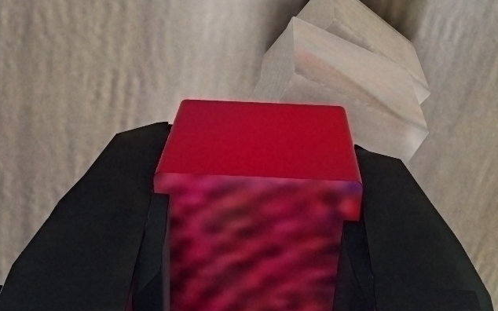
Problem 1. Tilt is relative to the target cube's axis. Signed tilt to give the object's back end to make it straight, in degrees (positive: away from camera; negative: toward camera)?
+6°
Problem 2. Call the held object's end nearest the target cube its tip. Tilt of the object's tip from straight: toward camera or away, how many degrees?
Away, 6°
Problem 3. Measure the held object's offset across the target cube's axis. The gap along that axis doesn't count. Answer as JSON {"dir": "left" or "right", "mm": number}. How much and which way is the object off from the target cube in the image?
{"dir": "left", "mm": 13.0}
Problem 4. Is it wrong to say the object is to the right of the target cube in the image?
Yes
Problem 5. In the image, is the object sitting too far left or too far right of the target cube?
Left
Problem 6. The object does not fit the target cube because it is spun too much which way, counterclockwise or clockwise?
counterclockwise
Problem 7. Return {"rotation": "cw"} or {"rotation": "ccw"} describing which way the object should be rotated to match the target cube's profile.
{"rotation": "cw"}
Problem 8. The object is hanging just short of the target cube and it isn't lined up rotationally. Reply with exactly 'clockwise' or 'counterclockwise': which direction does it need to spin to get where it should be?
clockwise
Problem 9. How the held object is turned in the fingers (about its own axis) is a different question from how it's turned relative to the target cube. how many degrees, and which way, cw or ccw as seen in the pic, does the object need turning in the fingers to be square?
2° cw
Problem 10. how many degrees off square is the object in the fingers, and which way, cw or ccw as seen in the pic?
2° ccw
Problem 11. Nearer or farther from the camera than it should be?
nearer
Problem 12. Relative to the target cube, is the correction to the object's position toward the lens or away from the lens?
Away from the lens
